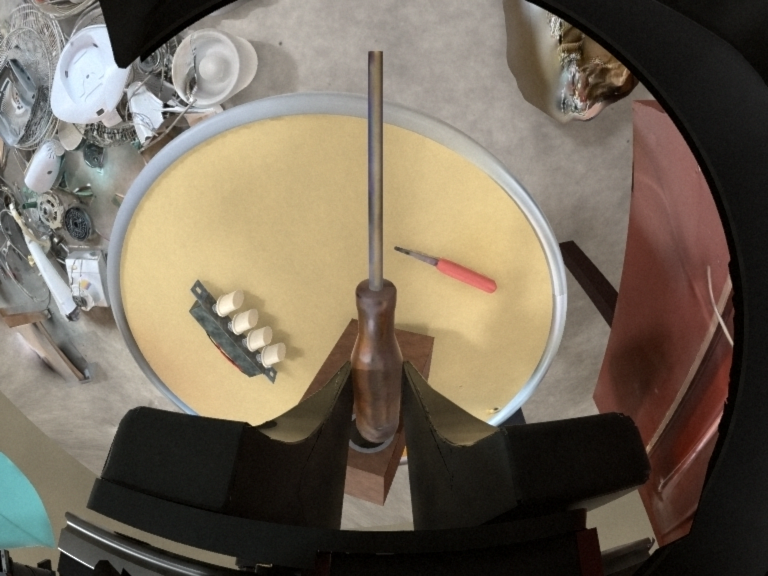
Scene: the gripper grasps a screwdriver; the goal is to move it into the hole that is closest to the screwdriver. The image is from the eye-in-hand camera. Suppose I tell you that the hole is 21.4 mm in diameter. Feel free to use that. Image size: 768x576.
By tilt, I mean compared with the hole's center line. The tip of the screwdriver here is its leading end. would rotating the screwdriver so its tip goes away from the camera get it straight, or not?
yes

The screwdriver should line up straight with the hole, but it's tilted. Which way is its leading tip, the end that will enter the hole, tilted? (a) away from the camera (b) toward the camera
b

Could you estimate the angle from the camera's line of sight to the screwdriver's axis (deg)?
34.0°

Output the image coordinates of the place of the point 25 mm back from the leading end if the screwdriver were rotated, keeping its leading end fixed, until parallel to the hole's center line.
(377, 400)

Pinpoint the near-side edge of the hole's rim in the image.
(369, 448)

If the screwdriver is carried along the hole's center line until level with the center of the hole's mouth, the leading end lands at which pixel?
(377, 434)

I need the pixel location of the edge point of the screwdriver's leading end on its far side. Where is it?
(376, 414)

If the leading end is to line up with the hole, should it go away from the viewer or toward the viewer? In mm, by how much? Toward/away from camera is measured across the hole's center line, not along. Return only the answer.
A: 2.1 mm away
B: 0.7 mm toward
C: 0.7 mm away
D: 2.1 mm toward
A

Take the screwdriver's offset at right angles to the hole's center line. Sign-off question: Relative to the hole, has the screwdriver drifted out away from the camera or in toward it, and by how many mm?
In toward the camera, 2.1 mm

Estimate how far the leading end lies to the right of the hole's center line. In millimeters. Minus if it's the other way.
4.5

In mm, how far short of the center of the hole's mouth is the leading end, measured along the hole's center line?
4.9 mm

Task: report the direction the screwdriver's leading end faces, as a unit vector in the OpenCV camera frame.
[-0.01, 0.84, 0.54]

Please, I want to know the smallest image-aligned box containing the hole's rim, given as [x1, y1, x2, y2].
[347, 414, 389, 448]

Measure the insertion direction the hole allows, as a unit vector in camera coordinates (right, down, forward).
[-0.01, 0.82, 0.58]

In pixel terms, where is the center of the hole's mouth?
(368, 430)

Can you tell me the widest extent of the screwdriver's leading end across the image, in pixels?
36 px

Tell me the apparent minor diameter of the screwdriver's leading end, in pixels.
29 px

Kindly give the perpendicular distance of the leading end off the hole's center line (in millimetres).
5.0 mm
